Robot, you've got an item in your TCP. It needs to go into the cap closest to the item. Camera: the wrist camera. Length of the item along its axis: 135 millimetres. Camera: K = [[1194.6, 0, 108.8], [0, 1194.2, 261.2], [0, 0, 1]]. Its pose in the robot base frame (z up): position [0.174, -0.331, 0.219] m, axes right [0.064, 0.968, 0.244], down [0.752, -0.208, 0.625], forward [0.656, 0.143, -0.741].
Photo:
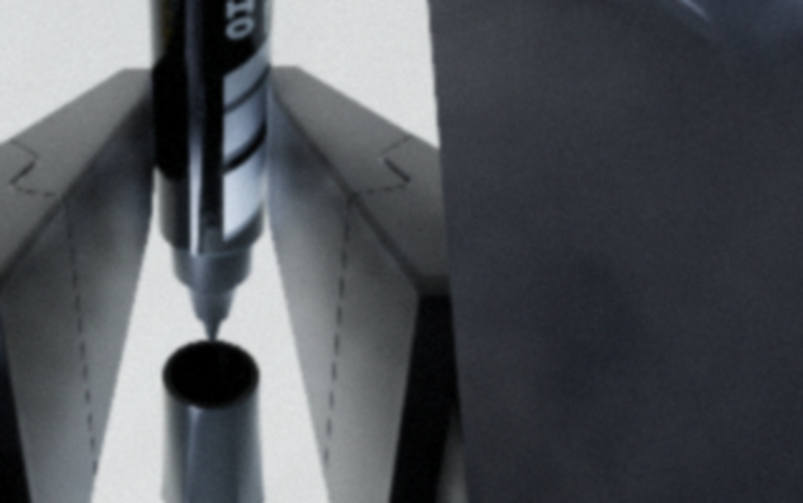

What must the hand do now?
It's lined up and straight, so slide it straight in.
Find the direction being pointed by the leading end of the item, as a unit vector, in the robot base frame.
[1.00, 0.00, -0.02]
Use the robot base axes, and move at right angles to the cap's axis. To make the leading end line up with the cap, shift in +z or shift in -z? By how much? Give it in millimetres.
+z, 1.4 mm
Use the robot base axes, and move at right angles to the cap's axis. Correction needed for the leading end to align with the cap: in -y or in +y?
-y
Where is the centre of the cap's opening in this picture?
[210, 373]
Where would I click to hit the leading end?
[212, 340]
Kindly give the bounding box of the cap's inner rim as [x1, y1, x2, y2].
[169, 344, 252, 404]
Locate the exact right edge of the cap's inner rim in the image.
[252, 373]
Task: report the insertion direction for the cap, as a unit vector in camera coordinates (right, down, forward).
[0.07, 0.76, 0.65]
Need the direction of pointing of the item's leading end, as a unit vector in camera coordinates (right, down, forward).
[0.06, 0.74, 0.67]
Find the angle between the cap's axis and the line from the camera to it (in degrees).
44°
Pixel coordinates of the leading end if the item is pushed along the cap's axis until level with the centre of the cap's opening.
[212, 365]
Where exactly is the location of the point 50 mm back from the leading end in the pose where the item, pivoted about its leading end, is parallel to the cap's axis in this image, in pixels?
[208, 43]
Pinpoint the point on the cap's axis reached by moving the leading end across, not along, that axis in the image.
[210, 347]
